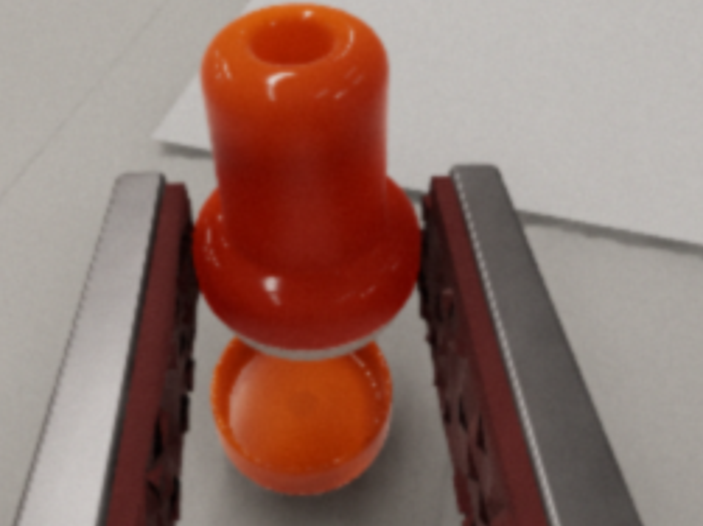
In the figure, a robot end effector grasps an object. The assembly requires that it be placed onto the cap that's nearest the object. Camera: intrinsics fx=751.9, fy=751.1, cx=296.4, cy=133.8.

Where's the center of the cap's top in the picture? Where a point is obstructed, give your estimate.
(300, 383)

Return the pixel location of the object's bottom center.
(309, 287)

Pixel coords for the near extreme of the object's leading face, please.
(315, 366)

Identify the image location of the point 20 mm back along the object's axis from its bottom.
(300, 164)

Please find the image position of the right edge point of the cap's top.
(392, 376)

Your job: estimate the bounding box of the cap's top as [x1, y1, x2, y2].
[209, 307, 392, 472]

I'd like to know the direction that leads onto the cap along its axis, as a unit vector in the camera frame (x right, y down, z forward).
[0.05, 0.75, 0.66]

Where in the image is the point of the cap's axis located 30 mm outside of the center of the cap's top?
(289, 241)

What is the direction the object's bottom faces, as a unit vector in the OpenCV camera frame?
[0.06, 0.77, 0.63]

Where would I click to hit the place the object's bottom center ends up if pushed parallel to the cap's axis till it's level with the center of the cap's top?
(314, 380)

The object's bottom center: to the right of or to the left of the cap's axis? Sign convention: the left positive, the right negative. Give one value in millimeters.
-2

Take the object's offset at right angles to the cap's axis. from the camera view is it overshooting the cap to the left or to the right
to the right

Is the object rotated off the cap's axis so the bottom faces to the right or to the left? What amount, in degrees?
1 deg right

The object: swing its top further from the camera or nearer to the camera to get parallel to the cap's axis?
nearer
